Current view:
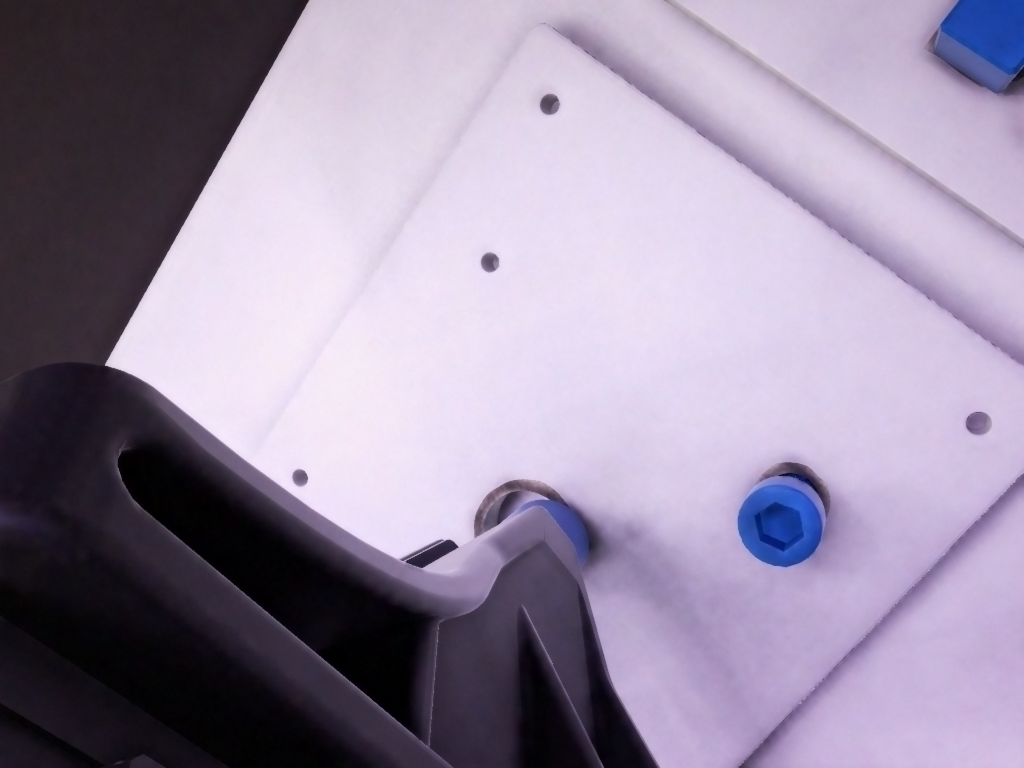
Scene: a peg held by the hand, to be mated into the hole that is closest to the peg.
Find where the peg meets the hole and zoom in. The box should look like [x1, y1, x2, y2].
[480, 450, 690, 660]
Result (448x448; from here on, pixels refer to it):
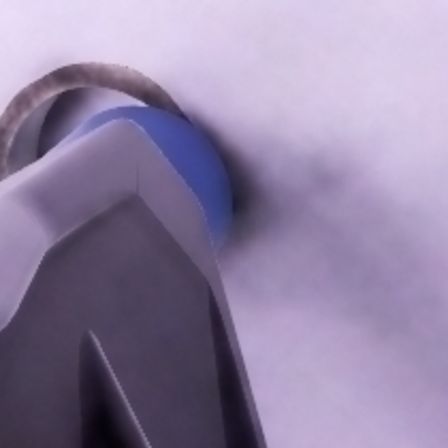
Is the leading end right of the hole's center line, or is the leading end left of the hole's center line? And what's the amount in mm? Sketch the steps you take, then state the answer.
Leading end at [142, 194], hole at [97, 184]
Gap along the axis ≈ 2.9 mm
Pushed straight in, it lands at [153, 186]
Its miss has a component of 56.3 px right
Scale that way ≈ 10.75 px/mm
Offset = 56.3 / 10.75 = 5.2 mm
Answer: Right, 5.2 mm
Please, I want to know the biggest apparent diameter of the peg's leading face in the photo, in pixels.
187 px
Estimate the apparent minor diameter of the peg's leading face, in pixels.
170 px
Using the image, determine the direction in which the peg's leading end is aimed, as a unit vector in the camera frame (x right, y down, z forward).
[0.30, -0.12, 0.95]
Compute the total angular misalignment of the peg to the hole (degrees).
4°
